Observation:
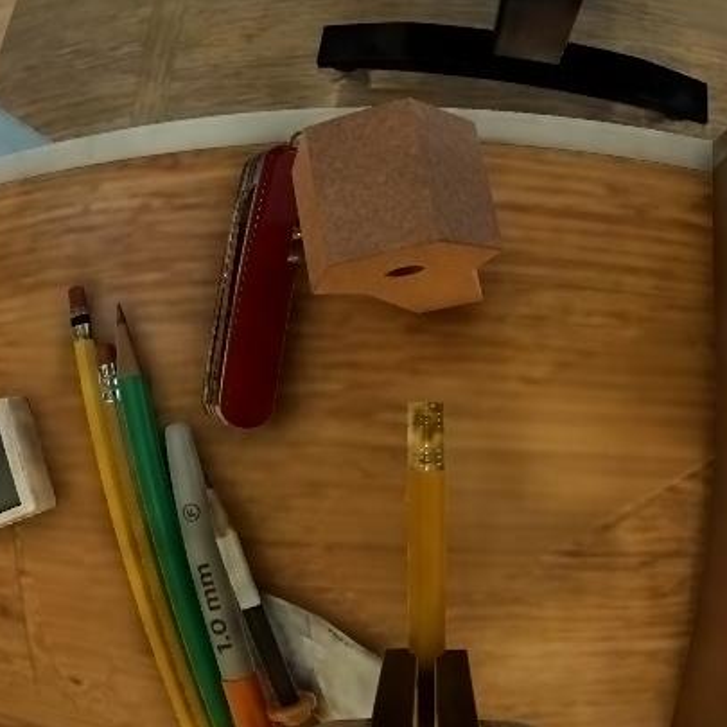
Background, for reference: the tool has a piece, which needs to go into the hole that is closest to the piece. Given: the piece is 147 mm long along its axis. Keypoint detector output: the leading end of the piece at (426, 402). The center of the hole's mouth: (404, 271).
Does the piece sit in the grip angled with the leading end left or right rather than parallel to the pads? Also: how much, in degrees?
0 degrees
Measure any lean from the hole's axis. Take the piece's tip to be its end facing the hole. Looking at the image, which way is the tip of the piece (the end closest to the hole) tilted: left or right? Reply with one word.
right
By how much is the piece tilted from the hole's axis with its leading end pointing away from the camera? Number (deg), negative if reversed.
2
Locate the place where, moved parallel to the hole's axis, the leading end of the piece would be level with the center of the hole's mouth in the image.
(401, 267)
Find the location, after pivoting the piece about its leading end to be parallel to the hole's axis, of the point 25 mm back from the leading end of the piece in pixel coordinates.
(448, 524)
